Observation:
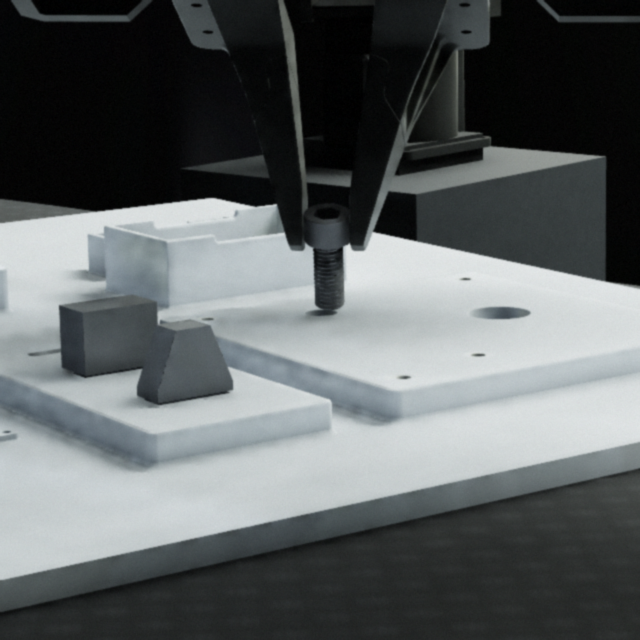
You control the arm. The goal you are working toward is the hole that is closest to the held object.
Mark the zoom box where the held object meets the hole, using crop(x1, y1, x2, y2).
crop(260, 160, 430, 330)
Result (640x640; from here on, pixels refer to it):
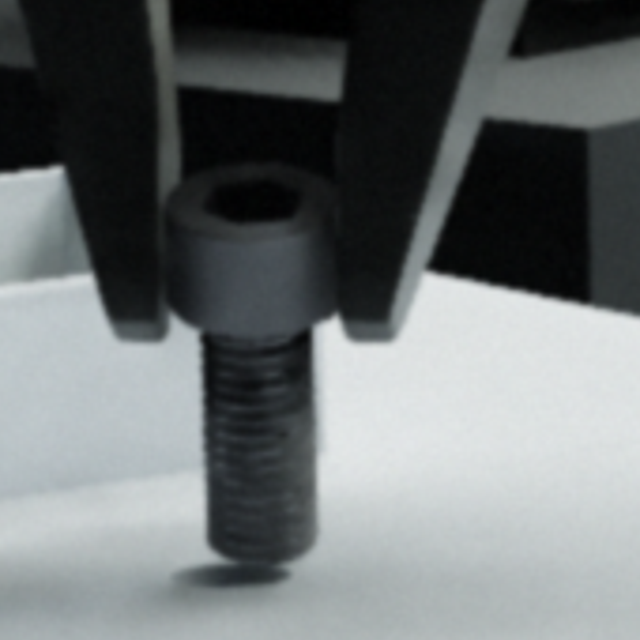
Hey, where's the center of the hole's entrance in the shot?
[229, 574]
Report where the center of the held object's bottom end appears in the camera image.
[262, 541]
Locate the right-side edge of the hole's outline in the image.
[290, 573]
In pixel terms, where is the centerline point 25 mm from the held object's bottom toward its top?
[253, 237]
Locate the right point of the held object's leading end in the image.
[319, 539]
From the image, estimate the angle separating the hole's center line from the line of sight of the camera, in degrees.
78 deg
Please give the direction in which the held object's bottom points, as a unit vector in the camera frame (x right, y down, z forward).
[0.03, 0.87, 0.49]
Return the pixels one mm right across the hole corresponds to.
13.6
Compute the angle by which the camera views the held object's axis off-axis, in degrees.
61 deg
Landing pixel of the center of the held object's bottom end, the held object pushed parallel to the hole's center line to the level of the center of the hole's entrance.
[263, 580]
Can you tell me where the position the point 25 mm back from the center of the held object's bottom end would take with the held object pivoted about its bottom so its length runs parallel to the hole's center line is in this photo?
[256, 204]
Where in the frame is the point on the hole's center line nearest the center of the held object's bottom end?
[228, 535]
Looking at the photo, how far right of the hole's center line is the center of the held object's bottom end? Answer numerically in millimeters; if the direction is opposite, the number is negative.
2.5
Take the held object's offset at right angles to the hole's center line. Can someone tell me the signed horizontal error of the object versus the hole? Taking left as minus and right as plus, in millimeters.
+2.5 mm
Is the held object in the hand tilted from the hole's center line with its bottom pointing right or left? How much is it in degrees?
Right, 1 deg
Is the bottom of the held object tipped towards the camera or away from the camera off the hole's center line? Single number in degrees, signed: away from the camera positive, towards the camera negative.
18
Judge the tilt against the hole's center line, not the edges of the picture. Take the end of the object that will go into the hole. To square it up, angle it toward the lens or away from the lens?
Toward the lens
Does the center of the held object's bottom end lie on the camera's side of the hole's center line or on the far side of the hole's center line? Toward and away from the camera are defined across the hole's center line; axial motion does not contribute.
Camera's side
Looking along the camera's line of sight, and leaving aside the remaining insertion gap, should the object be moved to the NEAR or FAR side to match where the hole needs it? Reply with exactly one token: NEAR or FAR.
FAR
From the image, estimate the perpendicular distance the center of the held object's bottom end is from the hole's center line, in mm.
3.6 mm
